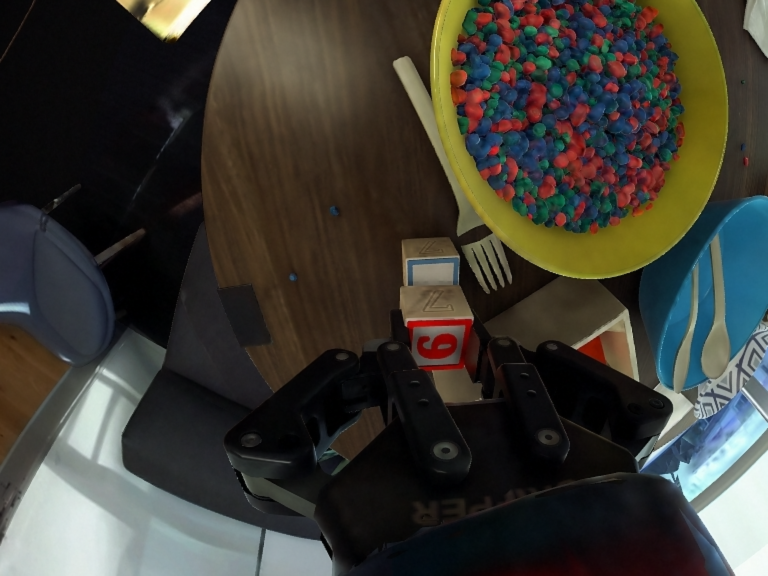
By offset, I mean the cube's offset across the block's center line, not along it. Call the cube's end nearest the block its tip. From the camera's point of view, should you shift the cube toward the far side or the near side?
The near side
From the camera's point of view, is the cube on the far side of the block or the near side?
The far side
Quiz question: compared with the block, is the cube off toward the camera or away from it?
Away from it
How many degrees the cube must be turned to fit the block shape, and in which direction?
3° counterclockwise
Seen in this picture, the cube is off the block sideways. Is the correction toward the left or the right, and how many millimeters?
Toward the right, 6.9 mm
